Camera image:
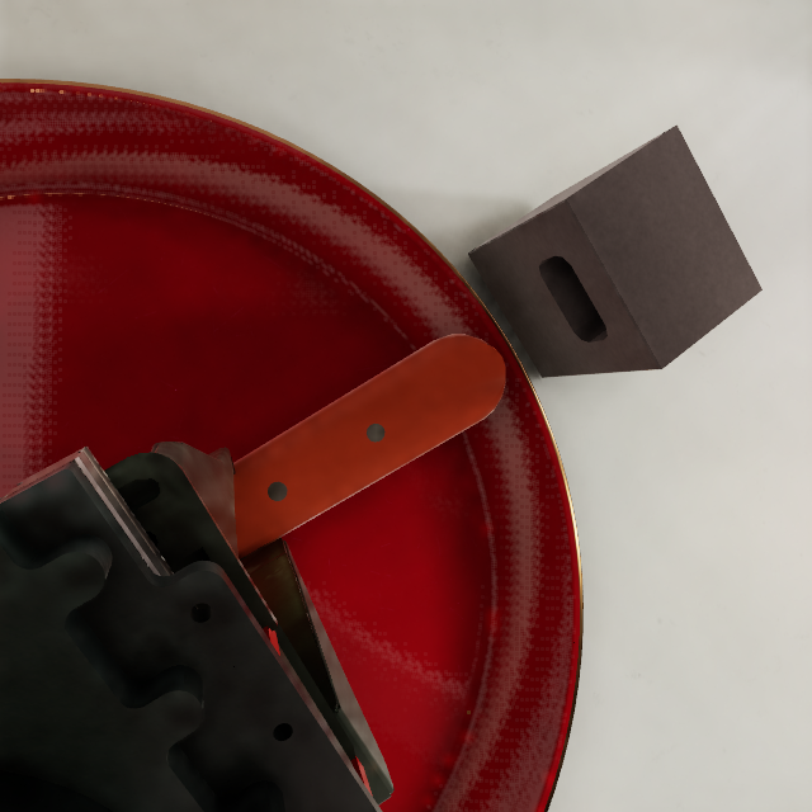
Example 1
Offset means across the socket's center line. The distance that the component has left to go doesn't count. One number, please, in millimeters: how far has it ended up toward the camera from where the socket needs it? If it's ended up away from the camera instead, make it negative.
-4.6 mm
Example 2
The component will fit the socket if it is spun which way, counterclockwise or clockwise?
clockwise
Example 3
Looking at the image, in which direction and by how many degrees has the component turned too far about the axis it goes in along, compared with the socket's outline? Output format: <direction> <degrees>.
counterclockwise 2
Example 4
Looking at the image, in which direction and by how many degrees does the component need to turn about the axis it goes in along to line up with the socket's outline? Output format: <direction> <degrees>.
clockwise 2
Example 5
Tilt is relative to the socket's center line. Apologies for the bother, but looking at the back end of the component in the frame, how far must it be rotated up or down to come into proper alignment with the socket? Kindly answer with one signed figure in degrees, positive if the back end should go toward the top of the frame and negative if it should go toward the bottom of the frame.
-5°
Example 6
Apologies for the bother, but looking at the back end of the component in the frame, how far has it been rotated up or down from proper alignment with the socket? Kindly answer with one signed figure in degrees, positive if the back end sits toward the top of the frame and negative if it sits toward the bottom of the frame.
+5°
